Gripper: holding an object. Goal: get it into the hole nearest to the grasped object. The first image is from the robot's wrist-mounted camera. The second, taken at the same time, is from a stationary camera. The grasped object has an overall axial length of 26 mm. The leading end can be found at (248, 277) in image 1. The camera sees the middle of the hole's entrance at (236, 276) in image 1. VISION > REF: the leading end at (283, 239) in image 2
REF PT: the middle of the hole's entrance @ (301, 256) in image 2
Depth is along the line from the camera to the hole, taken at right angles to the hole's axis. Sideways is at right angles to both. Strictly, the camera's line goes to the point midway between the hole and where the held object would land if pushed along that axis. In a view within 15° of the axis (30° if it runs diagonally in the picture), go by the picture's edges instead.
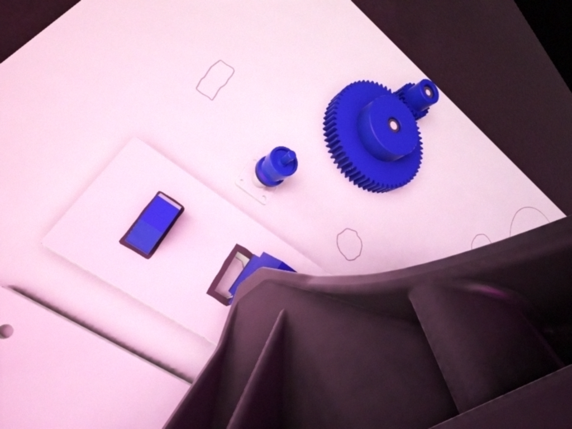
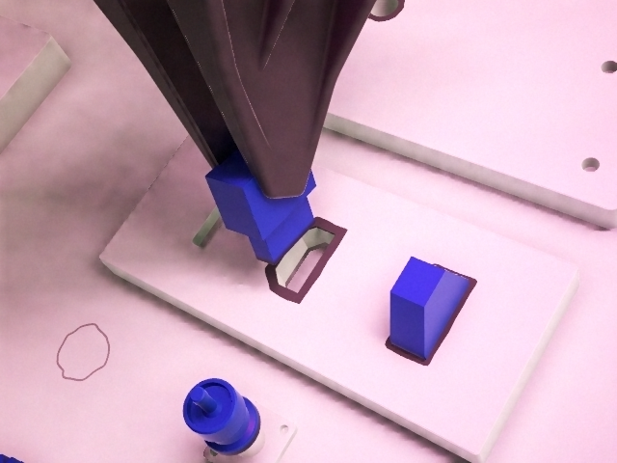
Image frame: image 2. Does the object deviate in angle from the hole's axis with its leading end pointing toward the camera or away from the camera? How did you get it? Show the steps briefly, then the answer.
If it were straight, the object would be seen about 35° from end-on
It's seen about 51° from end-on
Its rear end leans 51 - 35 = 16° away from the camera, so its leading end points toward the camera
So: Toward
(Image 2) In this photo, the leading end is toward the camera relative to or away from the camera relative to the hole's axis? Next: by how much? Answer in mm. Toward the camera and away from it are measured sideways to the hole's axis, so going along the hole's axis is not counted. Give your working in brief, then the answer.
Image 2: leading end at (283, 239), hole at (301, 256)
Image 1: leading end at (248, 277), hole at (236, 276)
Let g be the gap along the axis, d the offset away from image 2's camera, and s the offset to the right in image 2
s ≈ -1.6 mm
In image 2 it looks 5.8 mm out along the axis: 0.55 g + 0.83 d + 0.01 s = 5.8
In image 1 it looks 1.2 mm across the axis (down is positive): 0.94 d + 0.33 s = 1.2
Solving: g = 7.8 mm, d = 1.8 mm
So: 1.8 mm away
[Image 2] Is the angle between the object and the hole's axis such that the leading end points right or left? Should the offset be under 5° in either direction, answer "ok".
Left
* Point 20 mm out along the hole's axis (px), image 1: (255, 272)
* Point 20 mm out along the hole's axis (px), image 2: (276, 216)
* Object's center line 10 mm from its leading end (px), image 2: (272, 208)
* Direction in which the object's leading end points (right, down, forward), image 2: [0.25, 0.74, 0.63]
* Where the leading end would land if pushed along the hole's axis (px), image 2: (293, 254)
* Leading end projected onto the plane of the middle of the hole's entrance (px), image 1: (241, 278)
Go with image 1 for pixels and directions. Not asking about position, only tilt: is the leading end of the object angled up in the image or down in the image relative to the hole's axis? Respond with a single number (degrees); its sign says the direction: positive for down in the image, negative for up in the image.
-18
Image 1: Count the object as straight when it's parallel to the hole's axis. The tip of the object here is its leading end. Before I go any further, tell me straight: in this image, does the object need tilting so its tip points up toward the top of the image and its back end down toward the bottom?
No
